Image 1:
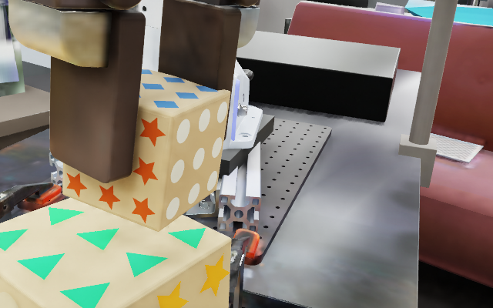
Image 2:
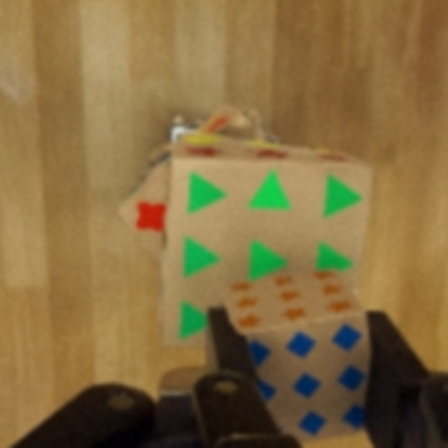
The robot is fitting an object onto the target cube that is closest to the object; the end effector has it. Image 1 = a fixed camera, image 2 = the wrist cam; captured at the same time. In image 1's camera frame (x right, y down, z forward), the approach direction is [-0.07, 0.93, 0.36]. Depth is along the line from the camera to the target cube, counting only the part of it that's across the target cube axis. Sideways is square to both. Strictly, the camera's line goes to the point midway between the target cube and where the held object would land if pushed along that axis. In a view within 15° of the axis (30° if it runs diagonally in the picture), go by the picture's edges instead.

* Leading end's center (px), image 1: [143, 193]
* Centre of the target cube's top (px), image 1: [98, 235]
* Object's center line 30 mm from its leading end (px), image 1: [152, 86]
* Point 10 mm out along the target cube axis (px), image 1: [97, 205]
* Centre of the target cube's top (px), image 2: [263, 260]
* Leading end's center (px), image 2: [285, 327]
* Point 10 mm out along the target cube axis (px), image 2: [267, 270]
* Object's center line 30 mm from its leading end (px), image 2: [306, 384]
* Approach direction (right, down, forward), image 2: [0.02, -0.26, 0.96]
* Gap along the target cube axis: 16.6 mm
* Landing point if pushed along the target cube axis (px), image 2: [277, 306]
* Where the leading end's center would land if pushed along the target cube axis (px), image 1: [143, 246]
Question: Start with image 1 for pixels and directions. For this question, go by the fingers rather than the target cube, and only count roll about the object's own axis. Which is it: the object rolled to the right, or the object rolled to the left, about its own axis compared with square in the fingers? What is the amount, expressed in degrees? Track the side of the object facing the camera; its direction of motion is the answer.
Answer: Right, 11.0 deg
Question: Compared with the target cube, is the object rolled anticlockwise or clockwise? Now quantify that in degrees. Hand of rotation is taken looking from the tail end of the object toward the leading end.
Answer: Anticlockwise, 12.4 deg
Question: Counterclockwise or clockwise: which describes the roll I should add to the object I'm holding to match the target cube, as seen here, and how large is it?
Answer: Clockwise, 12.4°.
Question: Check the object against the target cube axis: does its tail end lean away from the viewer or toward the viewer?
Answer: Toward
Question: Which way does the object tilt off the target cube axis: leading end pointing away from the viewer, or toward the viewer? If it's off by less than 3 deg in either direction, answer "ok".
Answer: ok
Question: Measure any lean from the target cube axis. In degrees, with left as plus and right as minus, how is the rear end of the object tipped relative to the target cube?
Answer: -4.0°
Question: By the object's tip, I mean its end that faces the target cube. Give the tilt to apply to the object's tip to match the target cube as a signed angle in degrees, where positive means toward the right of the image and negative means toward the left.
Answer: +4.0°
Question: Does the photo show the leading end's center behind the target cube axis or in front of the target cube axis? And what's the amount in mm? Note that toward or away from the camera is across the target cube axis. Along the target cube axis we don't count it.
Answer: In front, 7.1 mm
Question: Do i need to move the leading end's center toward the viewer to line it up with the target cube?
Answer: No
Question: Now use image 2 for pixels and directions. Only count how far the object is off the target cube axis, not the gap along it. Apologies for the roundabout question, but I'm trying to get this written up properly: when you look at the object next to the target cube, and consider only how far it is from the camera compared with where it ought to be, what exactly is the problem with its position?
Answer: It's too far from the camera
